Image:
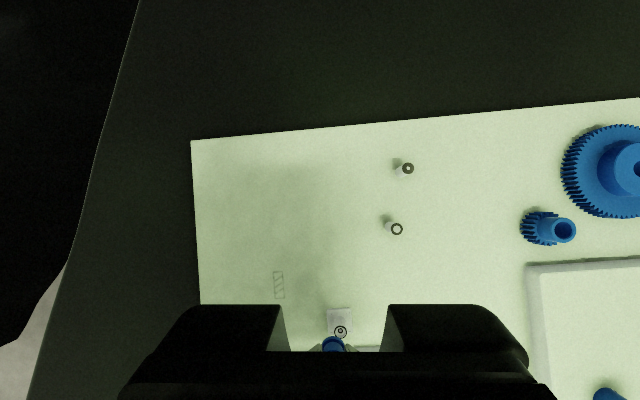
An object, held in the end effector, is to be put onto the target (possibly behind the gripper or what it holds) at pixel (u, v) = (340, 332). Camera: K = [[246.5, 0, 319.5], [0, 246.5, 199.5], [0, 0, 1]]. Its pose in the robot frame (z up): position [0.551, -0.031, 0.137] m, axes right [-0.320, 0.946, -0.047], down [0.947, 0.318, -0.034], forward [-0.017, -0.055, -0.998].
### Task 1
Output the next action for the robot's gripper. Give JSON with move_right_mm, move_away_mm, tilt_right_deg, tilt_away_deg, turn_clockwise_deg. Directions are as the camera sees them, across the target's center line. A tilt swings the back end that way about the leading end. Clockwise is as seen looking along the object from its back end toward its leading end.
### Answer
{"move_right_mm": 5.1, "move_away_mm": -3.1, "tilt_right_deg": 0, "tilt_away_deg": 2, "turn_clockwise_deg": 0}
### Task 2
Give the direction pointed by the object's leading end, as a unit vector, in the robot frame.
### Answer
[0.03, 0.00, -1.00]
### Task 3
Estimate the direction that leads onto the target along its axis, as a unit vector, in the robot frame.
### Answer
[0.00, 0.00, -1.00]
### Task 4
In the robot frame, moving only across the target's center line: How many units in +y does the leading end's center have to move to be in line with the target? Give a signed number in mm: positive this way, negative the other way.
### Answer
4
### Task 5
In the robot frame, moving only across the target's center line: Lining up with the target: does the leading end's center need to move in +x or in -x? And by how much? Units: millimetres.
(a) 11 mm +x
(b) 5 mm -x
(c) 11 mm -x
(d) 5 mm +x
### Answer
b
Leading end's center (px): [333, 348]
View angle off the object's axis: 27°
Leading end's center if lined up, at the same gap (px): [341, 342]
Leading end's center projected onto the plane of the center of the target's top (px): [332, 337]
